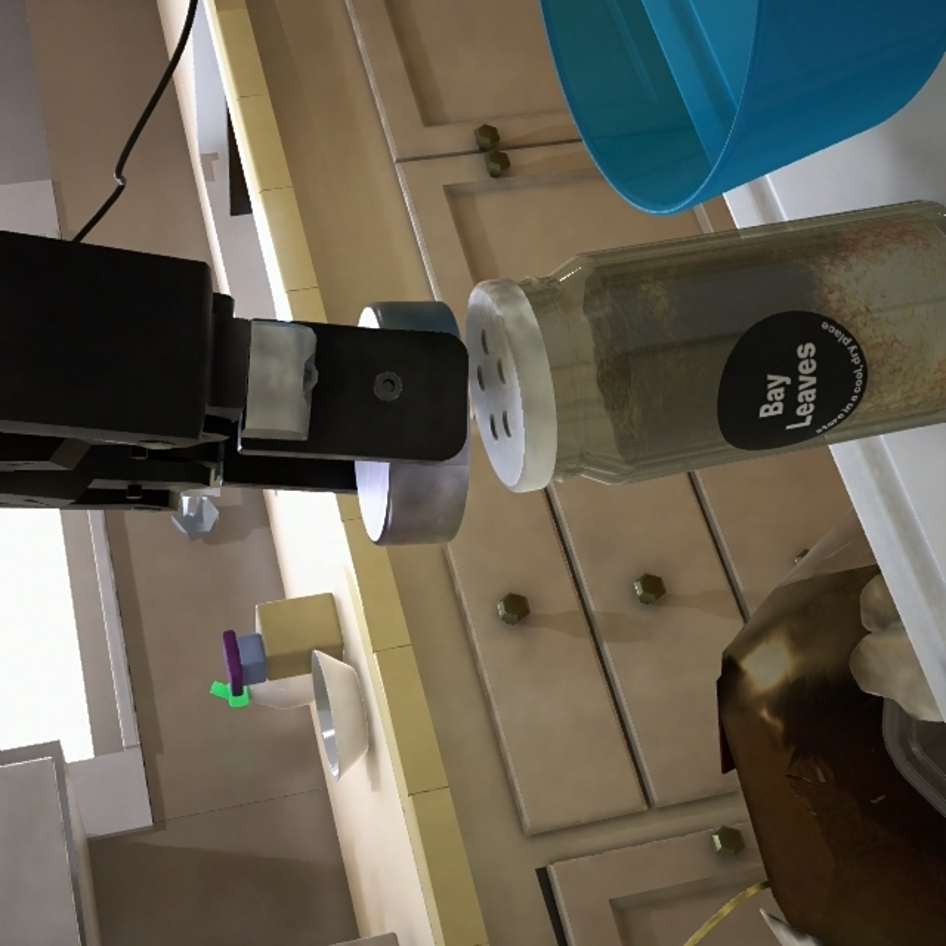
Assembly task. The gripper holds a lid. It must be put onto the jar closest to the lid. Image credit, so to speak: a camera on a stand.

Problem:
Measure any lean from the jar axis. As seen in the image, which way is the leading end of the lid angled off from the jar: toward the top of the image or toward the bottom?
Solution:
bottom

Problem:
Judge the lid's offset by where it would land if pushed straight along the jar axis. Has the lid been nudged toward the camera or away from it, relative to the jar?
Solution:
Away from it

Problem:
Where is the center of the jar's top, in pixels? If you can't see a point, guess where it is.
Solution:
[493, 388]

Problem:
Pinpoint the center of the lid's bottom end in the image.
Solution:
[445, 422]

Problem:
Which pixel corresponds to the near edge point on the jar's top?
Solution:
[521, 382]

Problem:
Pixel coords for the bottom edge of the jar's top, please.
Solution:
[512, 494]

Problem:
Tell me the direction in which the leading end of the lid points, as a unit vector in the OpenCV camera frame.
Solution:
[0.97, -0.03, 0.22]

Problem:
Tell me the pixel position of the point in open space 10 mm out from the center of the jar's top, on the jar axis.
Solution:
[439, 397]

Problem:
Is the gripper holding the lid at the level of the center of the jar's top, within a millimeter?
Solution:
no

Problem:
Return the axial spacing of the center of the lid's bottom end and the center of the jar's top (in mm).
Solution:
7.8 mm

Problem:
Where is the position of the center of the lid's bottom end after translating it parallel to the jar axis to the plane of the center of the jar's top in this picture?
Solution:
[485, 415]

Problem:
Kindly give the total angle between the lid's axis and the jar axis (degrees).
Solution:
8.5 degrees
